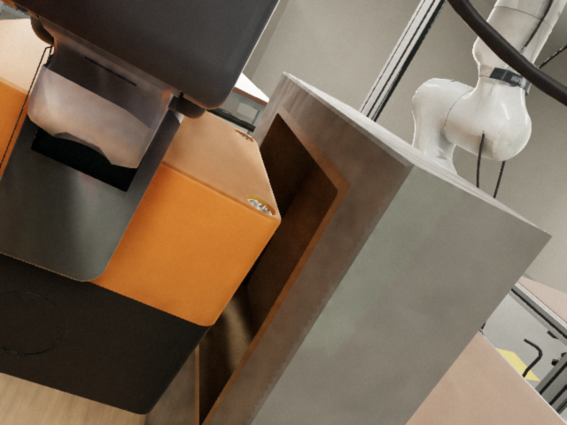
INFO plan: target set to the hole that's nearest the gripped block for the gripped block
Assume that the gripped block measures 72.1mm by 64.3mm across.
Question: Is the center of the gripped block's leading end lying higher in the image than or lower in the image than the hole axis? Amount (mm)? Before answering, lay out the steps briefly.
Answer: Leading end at (214, 257), hole at (245, 242)
Gap along the axis ≈ 5.3 mm
Pushed straight in, it lands at (230, 263)
Its miss has a component of 24.4 px down in the image
Scale that way ≈ 3.27 px/mm
Offset = 24.4 / 3.27 = 7.5 mm
=> Lower, 7.5 mm
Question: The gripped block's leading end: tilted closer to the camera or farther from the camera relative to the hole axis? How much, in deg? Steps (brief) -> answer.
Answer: If it were straight, the gripped block would be seen about 77° from end-on
It's seen about 76° from end-on
Its rear end leans 77 - 76 = 1° closer to the camera, so its leading end points farther from the camera
=> Farther, 1 deg
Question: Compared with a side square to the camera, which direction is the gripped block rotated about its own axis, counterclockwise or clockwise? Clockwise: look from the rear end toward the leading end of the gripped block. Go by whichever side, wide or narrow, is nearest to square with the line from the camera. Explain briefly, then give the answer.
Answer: Across its leading end, its midline runs from (167, 332) to (268, 172)
Square to the camera, that would run from (167, 355) to (257, 166)
So it's rolled about 27° clockwise
=> Clockwise
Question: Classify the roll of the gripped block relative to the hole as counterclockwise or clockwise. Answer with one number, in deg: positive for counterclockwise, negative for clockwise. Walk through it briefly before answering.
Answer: Across its leading end, its midline runs from (167, 332) to (268, 172)
Matched to the hole, that would run from (167, 333) to (268, 172)
So it's rolled about 1° clockwise
=> -1
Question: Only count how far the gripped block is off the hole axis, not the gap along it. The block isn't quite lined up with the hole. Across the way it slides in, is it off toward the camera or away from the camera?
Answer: away
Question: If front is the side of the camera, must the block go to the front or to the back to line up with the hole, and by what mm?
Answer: To the front, 8.1 mm.
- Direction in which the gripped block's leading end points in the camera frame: [0.83, 0.44, 0.33]
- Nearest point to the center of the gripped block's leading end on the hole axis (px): (229, 236)
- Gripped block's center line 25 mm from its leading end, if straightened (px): (135, 229)
